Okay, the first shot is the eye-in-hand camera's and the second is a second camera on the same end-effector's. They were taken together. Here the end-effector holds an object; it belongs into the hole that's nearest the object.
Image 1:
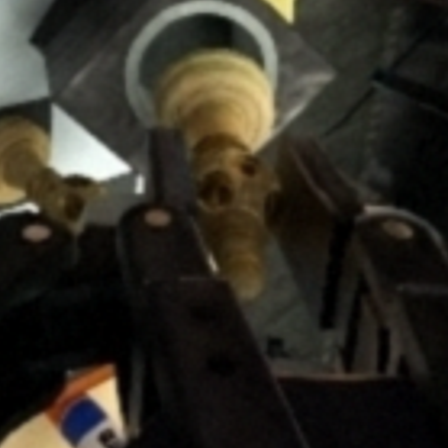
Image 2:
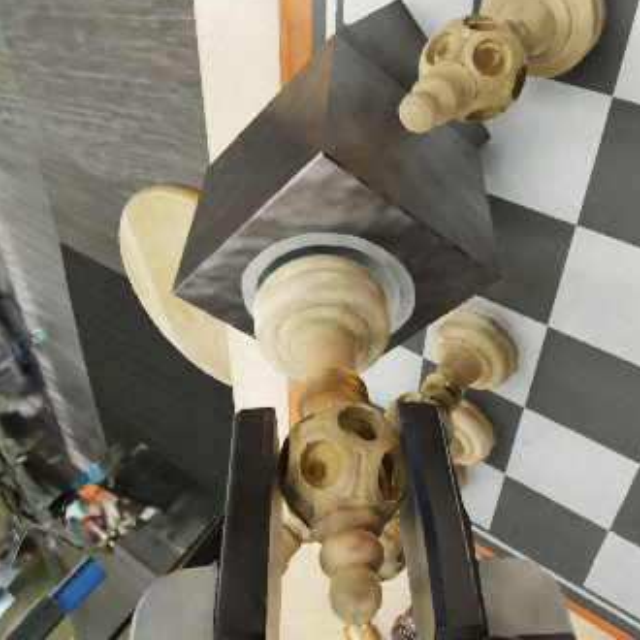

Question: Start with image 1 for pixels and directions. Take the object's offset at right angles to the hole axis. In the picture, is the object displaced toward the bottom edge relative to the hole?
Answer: Yes

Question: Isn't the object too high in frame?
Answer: No

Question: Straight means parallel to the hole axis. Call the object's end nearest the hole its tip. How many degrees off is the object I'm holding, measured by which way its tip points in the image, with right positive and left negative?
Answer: 8°

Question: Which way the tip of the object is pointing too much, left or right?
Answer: It points too much to the right.

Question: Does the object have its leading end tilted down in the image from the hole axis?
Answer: No

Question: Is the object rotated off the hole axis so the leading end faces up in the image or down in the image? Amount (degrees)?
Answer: Up, 9°
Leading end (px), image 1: (212, 98)
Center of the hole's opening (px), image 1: (202, 75)
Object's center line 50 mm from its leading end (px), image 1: (236, 219)
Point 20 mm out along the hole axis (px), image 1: (221, 100)
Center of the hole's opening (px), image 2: (327, 296)
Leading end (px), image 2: (320, 305)
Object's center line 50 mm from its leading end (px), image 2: (340, 502)
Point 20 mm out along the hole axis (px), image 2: (323, 367)
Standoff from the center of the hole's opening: 6.2 mm
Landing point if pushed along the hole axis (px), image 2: (321, 284)
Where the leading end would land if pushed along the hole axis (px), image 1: (206, 90)
